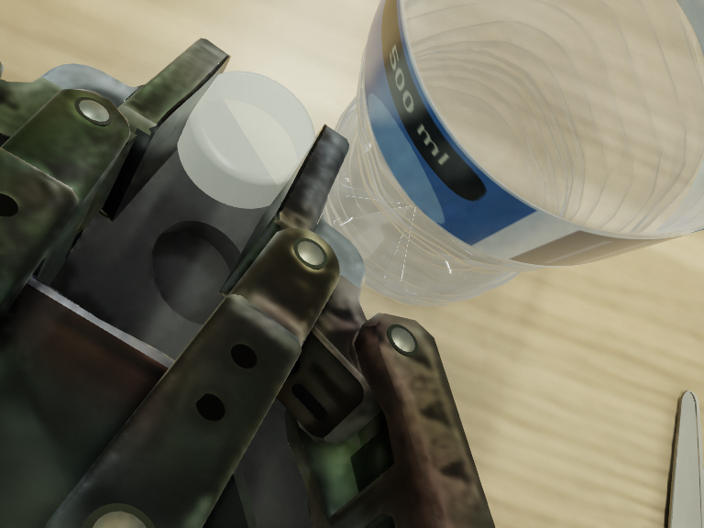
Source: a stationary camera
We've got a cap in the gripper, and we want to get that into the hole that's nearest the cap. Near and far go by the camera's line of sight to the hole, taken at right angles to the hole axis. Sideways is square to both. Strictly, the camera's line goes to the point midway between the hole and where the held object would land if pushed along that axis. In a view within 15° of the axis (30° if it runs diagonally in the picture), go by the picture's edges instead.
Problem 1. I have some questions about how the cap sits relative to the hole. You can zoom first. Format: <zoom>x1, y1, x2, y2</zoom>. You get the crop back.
<zoom>0, 0, 420, 420</zoom>
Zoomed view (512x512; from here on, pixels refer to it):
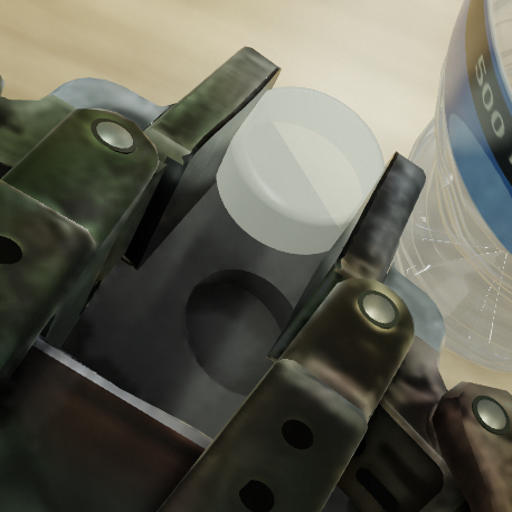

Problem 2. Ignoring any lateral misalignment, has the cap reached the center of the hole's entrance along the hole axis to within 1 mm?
no

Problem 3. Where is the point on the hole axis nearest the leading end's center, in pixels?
[349, 265]

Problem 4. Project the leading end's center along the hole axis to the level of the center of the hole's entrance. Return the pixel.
[195, 264]

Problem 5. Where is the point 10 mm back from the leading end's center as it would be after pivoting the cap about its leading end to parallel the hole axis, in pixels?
[326, 158]

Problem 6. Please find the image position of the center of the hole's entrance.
[246, 331]

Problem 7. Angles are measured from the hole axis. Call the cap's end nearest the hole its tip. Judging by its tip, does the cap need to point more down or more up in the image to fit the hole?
up

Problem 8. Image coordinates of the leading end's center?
[292, 186]

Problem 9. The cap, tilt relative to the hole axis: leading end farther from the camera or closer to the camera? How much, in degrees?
farther, 11 deg

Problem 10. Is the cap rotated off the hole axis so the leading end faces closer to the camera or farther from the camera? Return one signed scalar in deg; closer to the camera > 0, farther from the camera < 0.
-11

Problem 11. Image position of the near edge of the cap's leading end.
[238, 225]

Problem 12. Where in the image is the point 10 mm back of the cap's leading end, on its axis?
[311, 154]

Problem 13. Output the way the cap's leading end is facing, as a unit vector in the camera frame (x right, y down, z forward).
[-0.43, 0.39, 0.82]
